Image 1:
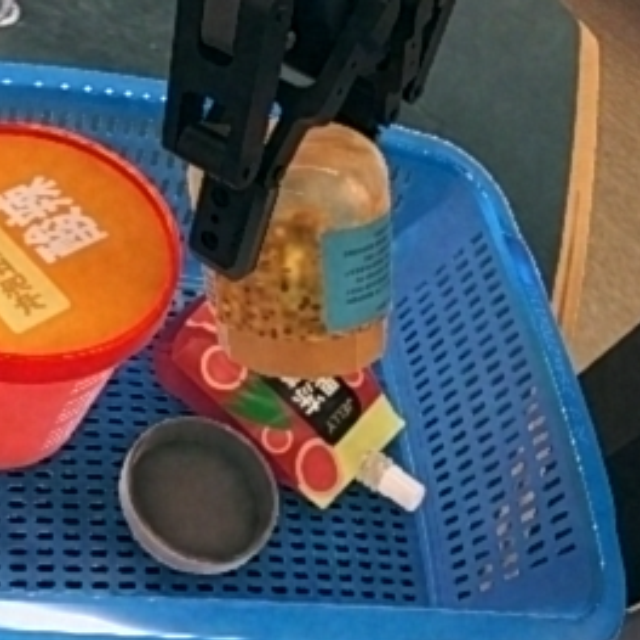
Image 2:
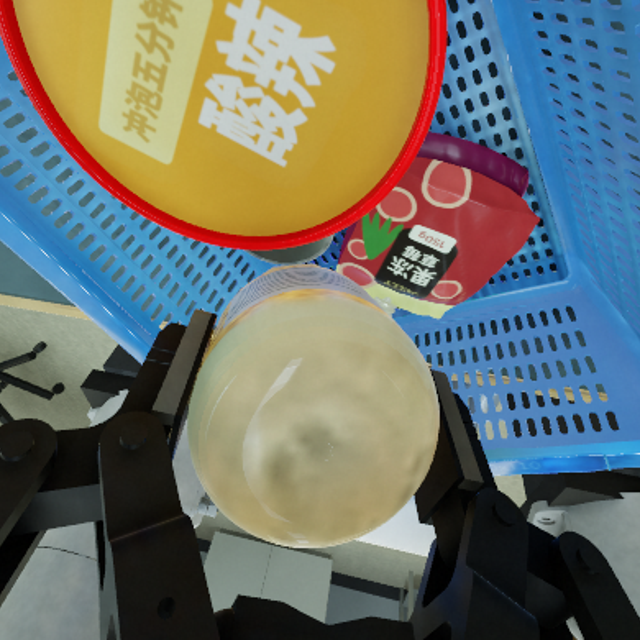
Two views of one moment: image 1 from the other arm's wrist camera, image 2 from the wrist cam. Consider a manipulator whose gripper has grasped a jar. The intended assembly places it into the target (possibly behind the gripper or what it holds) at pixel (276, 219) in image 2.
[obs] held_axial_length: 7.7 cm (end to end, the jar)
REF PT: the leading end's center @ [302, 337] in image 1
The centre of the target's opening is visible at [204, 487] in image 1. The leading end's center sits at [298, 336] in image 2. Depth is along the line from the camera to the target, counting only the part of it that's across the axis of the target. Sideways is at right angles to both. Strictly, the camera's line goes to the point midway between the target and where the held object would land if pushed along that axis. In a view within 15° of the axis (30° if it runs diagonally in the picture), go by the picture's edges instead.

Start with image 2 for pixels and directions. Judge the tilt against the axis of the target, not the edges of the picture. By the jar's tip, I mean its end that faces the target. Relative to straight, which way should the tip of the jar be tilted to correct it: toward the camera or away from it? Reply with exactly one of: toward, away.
toward
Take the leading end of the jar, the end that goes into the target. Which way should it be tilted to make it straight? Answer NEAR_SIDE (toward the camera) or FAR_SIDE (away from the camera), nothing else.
NEAR_SIDE
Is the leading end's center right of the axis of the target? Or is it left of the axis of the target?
right
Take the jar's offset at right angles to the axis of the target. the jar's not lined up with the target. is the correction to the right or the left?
to the left
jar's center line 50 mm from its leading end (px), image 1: [291, 208]
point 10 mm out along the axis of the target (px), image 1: [211, 478]
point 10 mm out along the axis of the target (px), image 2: [271, 229]
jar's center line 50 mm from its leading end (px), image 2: [310, 395]
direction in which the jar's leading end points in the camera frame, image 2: [-0.10, -0.13, 0.99]
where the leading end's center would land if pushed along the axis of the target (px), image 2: [329, 228]
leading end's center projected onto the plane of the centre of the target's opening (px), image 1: [233, 435]
